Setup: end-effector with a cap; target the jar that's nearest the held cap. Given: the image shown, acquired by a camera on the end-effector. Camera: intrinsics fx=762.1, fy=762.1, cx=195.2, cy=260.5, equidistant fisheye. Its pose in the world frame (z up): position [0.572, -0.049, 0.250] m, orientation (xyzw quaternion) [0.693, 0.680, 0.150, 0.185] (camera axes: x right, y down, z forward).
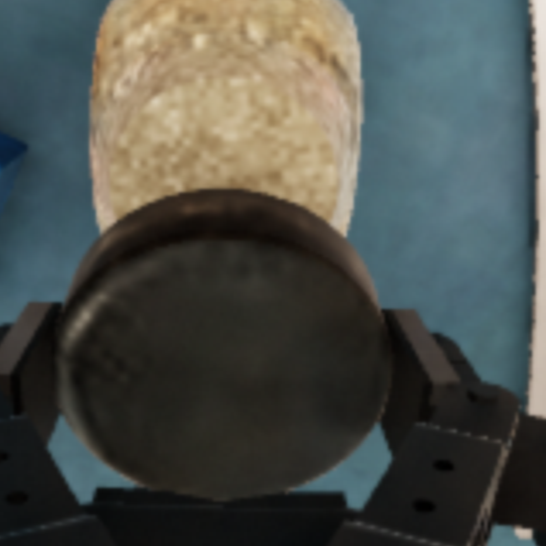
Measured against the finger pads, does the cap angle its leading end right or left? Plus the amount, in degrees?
Right, 0.2 deg

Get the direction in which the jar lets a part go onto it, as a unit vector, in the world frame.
[0.00, 0.00, -1.00]

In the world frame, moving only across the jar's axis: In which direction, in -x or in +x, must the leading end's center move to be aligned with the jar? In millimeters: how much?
-x, 18.6 mm

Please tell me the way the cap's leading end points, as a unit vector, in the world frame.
[-0.05, 0.00, -1.00]

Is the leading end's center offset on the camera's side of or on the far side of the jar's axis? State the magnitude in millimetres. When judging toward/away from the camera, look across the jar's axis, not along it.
Far side, 18.6 mm

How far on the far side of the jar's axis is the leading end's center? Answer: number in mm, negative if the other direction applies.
18.6

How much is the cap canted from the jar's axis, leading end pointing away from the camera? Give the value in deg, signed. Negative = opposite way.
-2.8

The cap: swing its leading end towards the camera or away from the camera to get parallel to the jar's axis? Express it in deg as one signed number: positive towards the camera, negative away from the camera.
-2.8
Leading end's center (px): [221, 331]
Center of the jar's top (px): [224, 189]
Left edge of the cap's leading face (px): [66, 326]
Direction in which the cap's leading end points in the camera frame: [0.04, -0.50, 0.86]
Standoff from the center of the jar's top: 32.1 mm
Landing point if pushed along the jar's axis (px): [223, 260]
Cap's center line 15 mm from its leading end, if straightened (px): [220, 373]
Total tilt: 2.8 deg
